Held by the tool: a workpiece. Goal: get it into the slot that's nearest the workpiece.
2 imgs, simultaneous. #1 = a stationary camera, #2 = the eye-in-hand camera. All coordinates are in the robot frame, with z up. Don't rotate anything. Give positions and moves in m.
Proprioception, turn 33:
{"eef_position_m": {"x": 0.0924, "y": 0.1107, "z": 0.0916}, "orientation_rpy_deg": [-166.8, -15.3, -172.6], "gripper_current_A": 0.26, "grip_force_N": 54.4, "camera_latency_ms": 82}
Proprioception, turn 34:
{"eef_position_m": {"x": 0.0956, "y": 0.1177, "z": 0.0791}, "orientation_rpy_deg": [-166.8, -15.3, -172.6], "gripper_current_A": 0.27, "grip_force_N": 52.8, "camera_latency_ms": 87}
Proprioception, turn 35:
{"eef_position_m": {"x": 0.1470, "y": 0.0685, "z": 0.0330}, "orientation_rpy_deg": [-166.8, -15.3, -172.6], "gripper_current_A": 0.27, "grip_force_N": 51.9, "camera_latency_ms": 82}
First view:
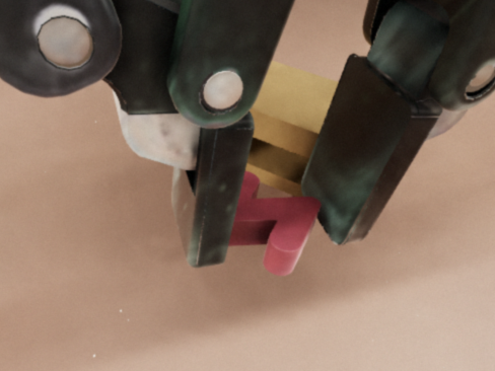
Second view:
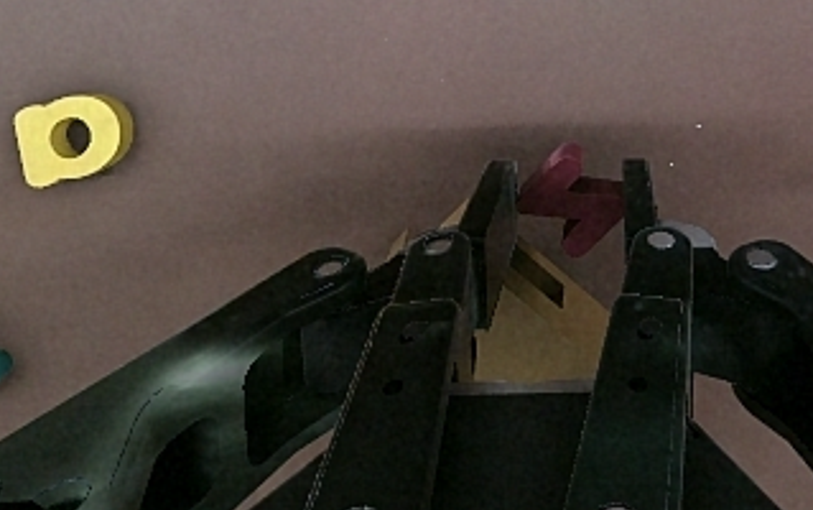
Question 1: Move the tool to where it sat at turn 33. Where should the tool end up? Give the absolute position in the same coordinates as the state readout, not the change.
{"x": 0.0924, "y": 0.1107, "z": 0.0916}
